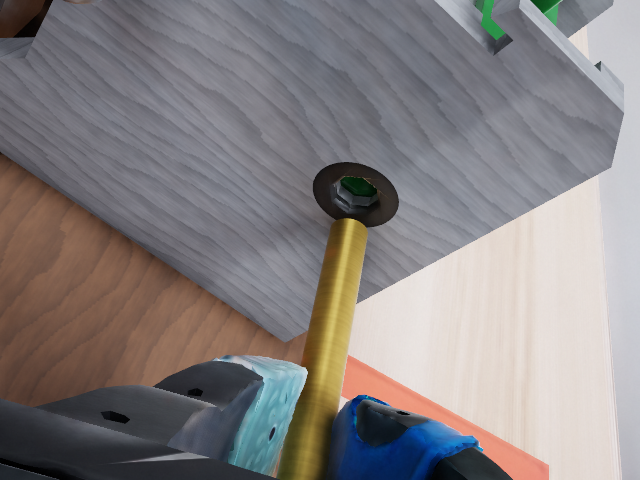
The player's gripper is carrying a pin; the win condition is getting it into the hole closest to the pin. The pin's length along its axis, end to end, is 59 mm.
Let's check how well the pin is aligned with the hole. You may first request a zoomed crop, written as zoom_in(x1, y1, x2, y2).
zoom_in(190, 110, 450, 370)
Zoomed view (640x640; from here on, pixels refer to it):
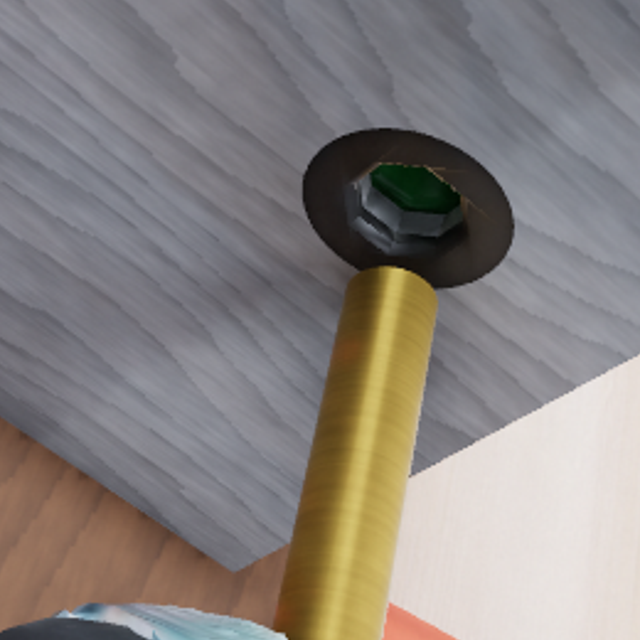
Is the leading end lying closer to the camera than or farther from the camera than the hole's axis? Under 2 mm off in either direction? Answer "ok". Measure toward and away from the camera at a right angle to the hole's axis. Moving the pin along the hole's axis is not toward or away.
Farther
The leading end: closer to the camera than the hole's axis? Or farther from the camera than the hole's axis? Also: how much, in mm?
7.9 mm farther
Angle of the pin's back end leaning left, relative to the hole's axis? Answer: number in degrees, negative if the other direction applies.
-7
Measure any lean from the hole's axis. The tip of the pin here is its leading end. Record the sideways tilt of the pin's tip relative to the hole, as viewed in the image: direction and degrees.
Left, 7°
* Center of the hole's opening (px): [407, 211]
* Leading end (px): [392, 294]
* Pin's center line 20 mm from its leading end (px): [355, 483]
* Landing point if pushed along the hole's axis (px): [398, 276]
